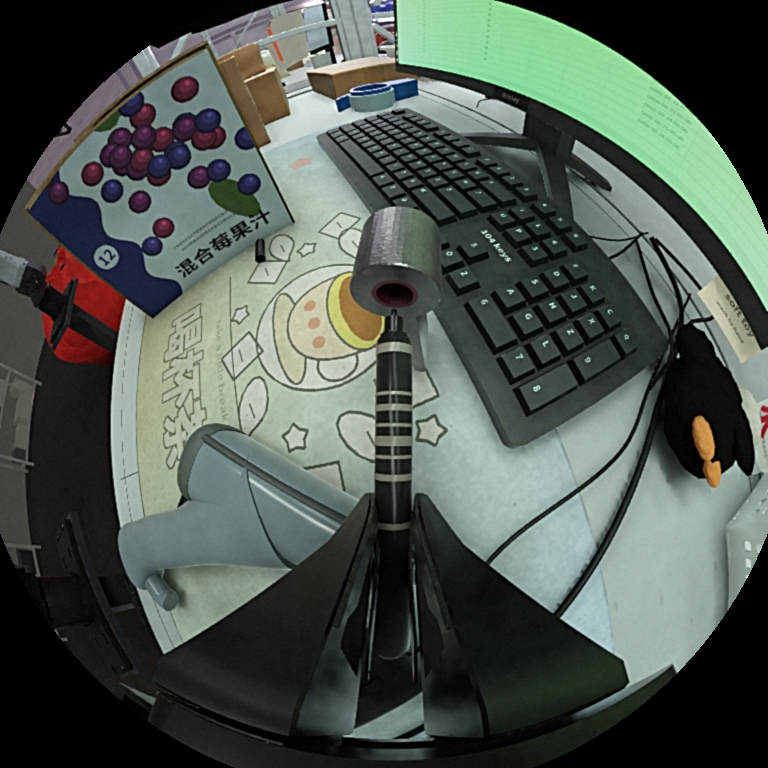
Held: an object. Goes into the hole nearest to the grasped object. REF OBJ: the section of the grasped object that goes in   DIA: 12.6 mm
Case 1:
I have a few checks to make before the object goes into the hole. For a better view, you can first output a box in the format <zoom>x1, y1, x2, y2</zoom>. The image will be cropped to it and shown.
<zoom>330, 270, 520, 460</zoom>
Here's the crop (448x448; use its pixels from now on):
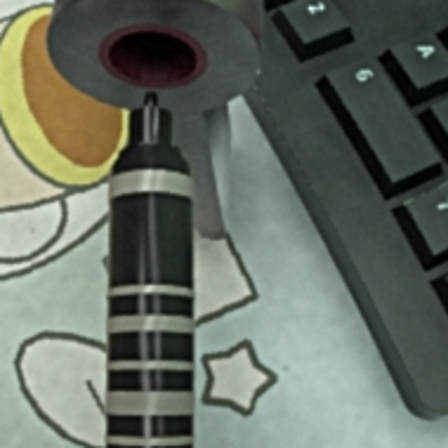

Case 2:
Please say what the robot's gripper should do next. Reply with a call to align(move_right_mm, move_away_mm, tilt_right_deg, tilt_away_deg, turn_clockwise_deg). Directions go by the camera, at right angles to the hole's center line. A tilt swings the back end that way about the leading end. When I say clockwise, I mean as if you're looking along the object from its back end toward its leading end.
align(-0.2, -4.8, -6, -7, 0)
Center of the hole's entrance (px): x=152, y=58
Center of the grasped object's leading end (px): x=150, y=91
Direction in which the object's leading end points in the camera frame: [0.01, -0.98, 0.18]
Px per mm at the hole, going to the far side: 3.9
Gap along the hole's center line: 2.7 mm
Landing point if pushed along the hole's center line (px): x=152, y=77
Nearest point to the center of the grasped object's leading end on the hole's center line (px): x=151, y=73
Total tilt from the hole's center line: 9 degrees
